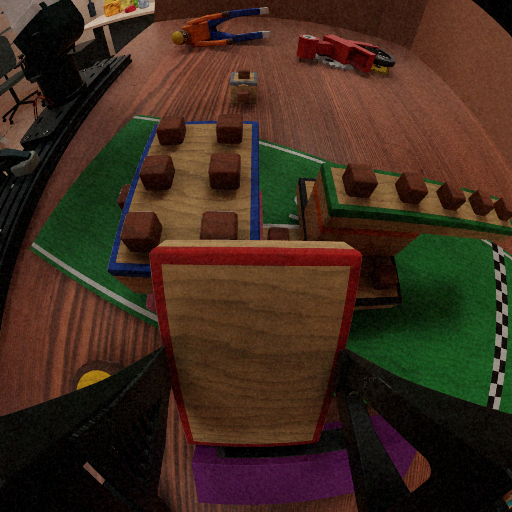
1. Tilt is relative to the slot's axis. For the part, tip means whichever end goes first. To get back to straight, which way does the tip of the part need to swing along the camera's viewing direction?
Toward the camera

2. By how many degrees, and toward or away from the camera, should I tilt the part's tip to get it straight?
16 degrees, toward the camera.

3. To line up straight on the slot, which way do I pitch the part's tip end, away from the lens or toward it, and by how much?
Toward the lens, 16°

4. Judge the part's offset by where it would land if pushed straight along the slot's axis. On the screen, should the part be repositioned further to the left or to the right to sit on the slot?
It should be repositioned further to the right.

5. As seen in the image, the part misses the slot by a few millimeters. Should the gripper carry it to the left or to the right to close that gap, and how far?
To the right, 19 mm

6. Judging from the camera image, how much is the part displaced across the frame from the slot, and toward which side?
19 mm toward the left

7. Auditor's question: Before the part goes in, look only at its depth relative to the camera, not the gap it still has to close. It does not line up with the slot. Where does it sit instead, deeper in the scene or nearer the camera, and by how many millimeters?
Deeper in the scene, 1 mm
